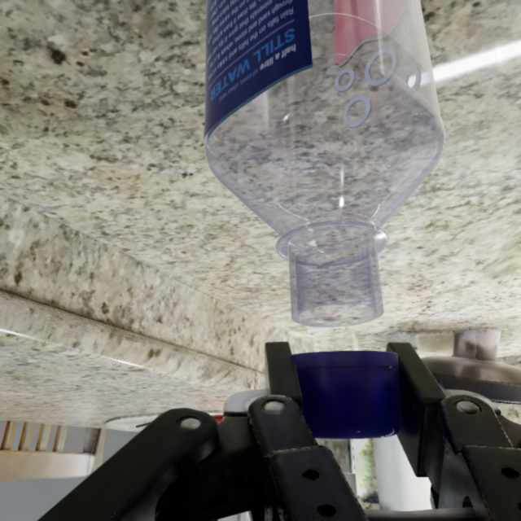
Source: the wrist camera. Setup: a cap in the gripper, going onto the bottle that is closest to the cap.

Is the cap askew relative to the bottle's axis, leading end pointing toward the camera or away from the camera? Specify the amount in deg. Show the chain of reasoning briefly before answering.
If it were straight, the cap would be seen about 79° from end-on
It's seen about 86° from end-on
Its tail end leans 86 - 79 = 7° away from the camera, so its leading end points toward the camera
Answer: toward, 7°
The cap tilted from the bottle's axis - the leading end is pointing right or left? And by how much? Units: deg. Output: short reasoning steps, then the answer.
Leading end at [341, 355]
20 mm back along its center line: [345, 428]
If it were straight, that would be at [347, 428]
The difference has a component of 2.4 px left
At about 3.67 px/mm, that's 2.4 / 3.67 = 0.7 mm
Its tail end leans asin(0.7 / 20) = 2° that way, so its leading end points right
Answer: right, 2°
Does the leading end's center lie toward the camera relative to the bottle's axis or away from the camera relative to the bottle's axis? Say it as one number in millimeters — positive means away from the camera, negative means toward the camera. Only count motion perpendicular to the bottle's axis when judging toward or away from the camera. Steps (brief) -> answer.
Leading end at [341, 355], bottle at [337, 315]
Gap along the axis ≈ 9.0 mm
Pushed straight on, it lands at [339, 324]
Its miss has a component of 9.2 px away from the camera
Scale that way ≈ 0.91 px/mm
Offset = 9.2 / 0.91 = 10.1 mm
Answer: +10.1
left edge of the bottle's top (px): [291, 318]
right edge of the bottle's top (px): [384, 312]
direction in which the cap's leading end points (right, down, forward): [-0.01, -0.97, 0.24]
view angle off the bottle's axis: 75°
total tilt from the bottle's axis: 7°
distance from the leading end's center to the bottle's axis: 10.1 mm
